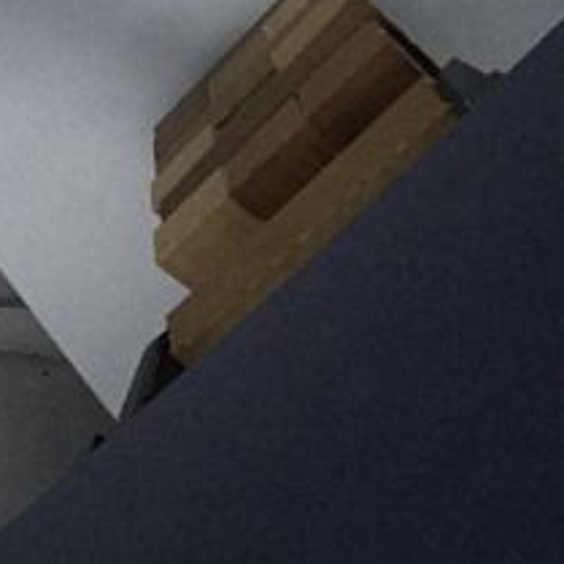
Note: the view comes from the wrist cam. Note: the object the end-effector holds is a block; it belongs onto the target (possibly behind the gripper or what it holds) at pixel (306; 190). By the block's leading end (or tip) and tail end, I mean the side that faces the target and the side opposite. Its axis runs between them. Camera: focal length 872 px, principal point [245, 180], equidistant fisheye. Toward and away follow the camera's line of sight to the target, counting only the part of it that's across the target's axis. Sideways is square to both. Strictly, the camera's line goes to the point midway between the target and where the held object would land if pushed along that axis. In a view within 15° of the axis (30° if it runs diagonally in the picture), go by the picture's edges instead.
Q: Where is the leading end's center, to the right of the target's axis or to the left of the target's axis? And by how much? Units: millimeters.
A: Right, 1 mm
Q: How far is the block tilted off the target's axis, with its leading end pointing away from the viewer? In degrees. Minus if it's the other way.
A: -1
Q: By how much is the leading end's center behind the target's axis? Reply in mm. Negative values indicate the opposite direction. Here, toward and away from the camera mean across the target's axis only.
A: 2
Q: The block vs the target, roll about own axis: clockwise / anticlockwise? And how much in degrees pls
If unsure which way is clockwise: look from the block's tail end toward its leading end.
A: Clockwise, 1 deg
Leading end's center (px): [327, 234]
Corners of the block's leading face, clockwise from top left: [163, 316], [423, 73], [494, 149], [244, 371]
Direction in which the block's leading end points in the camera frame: [-0.13, -0.47, 0.87]
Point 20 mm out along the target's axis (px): [327, 242]
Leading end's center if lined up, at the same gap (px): [322, 229]
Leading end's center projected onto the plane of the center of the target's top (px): [311, 195]
